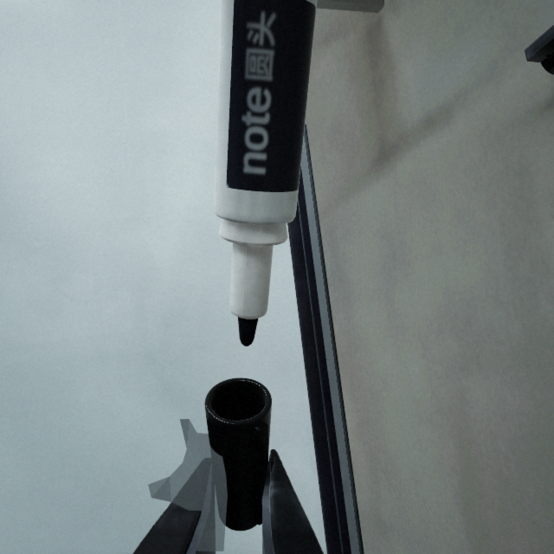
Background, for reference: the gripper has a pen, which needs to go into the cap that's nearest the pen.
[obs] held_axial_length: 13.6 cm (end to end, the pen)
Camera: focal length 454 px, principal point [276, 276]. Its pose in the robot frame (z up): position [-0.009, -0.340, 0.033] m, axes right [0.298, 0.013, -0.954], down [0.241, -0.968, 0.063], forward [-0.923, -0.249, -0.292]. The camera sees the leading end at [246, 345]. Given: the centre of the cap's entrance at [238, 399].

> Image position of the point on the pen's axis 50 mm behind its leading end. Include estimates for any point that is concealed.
[264, 75]

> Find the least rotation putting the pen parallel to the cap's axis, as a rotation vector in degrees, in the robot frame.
[6, -1, -8]

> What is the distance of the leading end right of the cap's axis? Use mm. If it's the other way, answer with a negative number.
+1.8

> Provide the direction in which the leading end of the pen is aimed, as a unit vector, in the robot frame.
[-0.09, -0.99, 0.04]

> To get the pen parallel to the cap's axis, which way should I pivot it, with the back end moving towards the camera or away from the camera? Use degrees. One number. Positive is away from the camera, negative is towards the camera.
-9

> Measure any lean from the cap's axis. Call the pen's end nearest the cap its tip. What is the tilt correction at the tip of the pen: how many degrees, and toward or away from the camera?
9° away from the camera

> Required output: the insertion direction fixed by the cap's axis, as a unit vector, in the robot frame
[-0.22, -0.97, -0.06]

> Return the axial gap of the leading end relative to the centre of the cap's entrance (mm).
13.6 mm

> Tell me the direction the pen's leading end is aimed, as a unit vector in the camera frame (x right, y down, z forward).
[-0.08, 0.94, 0.32]

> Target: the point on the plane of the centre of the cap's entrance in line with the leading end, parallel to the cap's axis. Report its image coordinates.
[246, 397]

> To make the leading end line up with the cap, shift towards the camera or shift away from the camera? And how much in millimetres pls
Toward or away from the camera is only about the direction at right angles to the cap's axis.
Towards, 0.5 mm

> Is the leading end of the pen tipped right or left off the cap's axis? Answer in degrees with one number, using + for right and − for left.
-4

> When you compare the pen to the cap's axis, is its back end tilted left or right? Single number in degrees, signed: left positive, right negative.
-4

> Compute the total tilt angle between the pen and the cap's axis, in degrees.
9°
